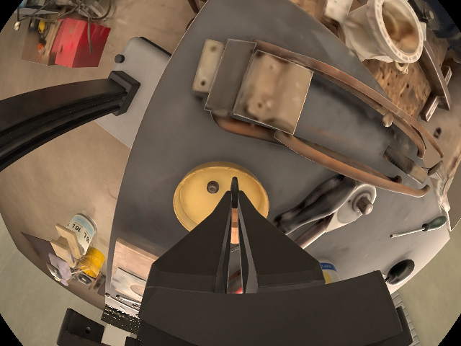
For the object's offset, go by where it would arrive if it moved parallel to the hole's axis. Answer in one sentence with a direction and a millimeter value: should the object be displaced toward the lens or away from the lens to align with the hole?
It should be displaced 3.9 mm away from the lens.
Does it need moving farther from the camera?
Yes.
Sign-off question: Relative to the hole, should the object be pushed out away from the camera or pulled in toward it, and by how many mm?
Out away from the camera, 3.9 mm
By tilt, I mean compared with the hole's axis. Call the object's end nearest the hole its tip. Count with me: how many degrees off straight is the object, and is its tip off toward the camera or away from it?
5 degrees, toward the camera.
